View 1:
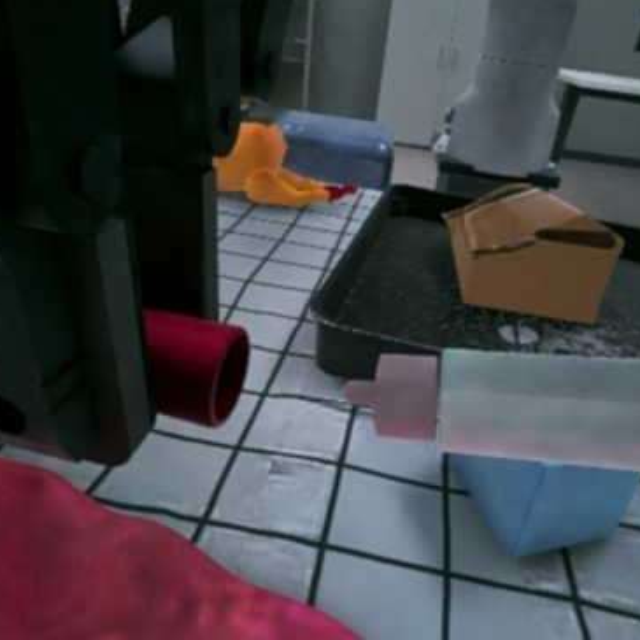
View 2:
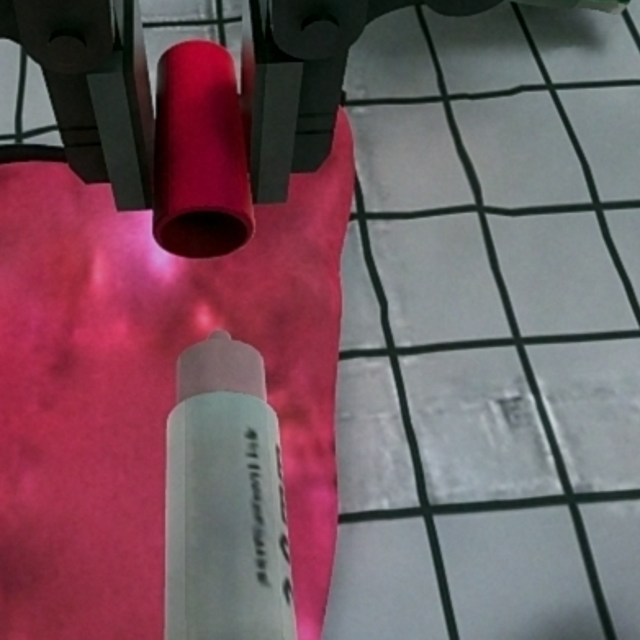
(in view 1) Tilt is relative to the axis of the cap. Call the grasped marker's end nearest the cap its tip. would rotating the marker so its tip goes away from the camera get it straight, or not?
no
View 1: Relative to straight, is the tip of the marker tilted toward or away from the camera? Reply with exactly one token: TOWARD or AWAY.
AWAY
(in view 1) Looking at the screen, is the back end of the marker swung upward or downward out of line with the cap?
upward
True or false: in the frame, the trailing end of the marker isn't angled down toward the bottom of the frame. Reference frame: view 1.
True
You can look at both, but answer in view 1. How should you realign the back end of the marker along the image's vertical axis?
Tilt it down
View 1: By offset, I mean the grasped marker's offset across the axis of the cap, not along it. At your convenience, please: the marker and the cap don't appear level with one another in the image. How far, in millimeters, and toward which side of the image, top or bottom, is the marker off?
Toward the top, 1.7 mm
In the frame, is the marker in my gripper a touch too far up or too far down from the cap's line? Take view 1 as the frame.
up
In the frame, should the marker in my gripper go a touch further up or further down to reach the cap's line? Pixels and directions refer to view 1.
down
